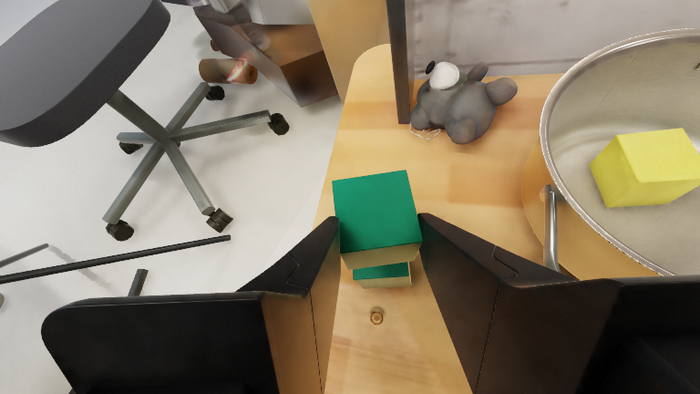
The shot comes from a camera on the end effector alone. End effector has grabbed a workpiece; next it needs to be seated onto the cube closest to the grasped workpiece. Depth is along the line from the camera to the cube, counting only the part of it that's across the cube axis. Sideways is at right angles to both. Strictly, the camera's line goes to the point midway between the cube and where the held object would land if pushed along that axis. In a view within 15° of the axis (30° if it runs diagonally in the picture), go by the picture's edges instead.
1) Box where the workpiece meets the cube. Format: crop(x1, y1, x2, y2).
crop(310, 180, 440, 310)
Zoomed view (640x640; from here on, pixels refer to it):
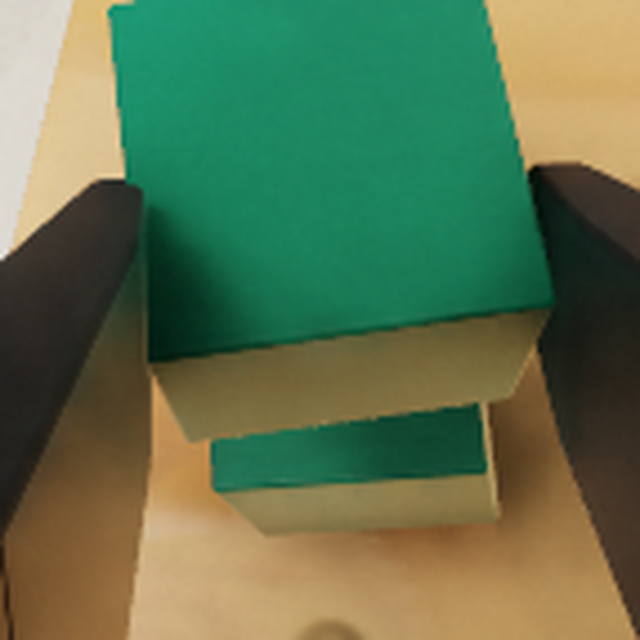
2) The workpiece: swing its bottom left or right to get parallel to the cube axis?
right
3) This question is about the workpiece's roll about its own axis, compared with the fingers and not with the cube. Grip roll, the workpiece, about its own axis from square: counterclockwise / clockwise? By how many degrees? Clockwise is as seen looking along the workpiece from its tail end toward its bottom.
5 degrees counterclockwise
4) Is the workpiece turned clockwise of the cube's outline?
No.
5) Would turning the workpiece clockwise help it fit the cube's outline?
Yes.
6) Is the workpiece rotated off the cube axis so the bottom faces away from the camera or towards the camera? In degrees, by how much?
4 degrees away
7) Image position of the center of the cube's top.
(337,346)
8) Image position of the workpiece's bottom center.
(322,266)
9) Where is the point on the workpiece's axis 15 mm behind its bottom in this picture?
(320,209)
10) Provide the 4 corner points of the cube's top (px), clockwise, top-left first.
(203,232), (460,207), (489,475), (208,492)
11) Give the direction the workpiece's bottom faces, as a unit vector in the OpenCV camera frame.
[0.09, 0.43, 0.90]
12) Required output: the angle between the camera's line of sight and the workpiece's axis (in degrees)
18
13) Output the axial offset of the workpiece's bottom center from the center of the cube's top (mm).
26.3
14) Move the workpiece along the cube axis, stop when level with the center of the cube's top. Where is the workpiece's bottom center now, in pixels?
(358,346)
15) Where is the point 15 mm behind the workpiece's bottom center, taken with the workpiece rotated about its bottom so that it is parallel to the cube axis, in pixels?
(296,206)
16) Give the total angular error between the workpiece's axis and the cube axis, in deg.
8
